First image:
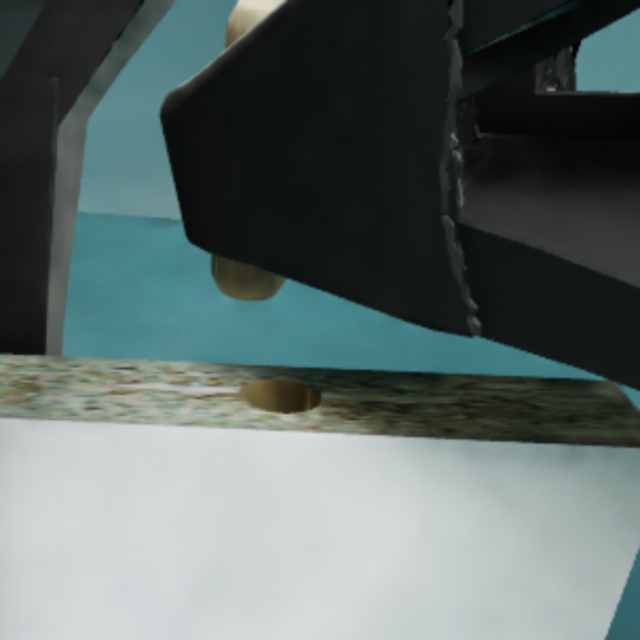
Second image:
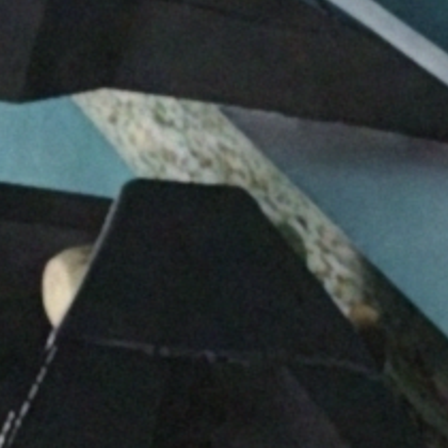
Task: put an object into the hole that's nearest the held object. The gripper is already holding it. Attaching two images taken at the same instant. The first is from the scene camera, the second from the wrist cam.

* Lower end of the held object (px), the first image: (247, 289)
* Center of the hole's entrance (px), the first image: (279, 395)
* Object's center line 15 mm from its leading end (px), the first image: (263, 130)
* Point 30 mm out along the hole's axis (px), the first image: (300, 41)
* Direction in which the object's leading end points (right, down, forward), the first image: [-0.08, 0.75, 0.66]
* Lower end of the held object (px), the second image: (293, 255)
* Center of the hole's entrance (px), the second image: (362, 345)
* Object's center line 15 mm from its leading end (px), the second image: (153, 278)
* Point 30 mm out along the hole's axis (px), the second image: (80, 341)
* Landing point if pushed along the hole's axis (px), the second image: (364, 258)
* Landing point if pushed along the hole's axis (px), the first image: (245, 365)
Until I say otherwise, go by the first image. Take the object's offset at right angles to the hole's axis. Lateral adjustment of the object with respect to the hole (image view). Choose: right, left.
Right
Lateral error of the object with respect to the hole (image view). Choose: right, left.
Left
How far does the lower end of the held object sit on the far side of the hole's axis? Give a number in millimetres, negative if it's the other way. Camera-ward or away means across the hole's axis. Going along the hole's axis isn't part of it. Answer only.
+7.3
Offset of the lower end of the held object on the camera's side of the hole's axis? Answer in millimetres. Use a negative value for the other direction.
-7.3
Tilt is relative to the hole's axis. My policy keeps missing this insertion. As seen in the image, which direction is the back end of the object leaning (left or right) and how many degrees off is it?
Right, 4 degrees
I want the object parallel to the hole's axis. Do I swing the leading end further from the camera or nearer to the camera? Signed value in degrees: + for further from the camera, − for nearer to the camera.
-9
